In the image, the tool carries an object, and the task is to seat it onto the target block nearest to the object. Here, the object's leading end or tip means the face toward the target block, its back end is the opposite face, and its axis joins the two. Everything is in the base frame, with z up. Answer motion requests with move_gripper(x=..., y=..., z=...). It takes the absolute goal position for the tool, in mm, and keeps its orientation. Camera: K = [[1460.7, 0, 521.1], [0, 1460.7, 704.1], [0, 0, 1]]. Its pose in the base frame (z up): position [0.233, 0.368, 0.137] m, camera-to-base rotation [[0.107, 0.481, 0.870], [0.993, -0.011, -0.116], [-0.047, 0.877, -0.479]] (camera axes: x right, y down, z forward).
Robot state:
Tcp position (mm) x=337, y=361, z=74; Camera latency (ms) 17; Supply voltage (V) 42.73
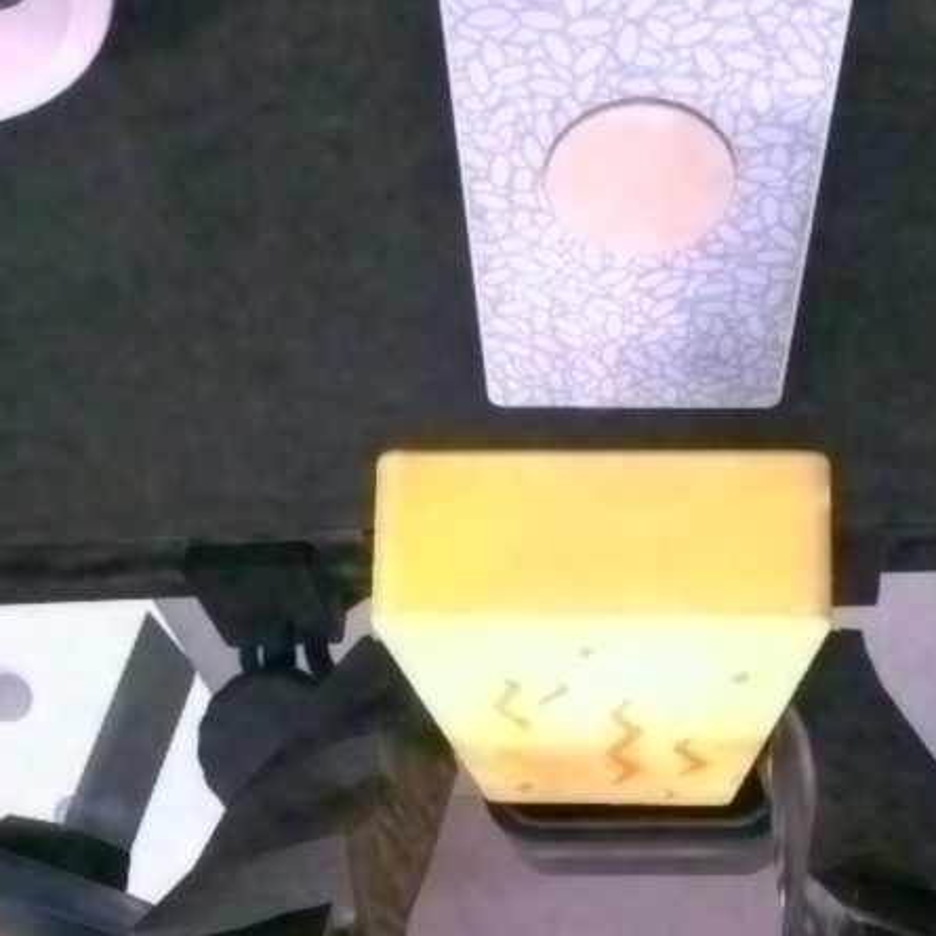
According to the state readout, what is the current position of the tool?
x=337, y=361, z=74
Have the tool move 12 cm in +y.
move_gripper(x=337, y=481, z=74)
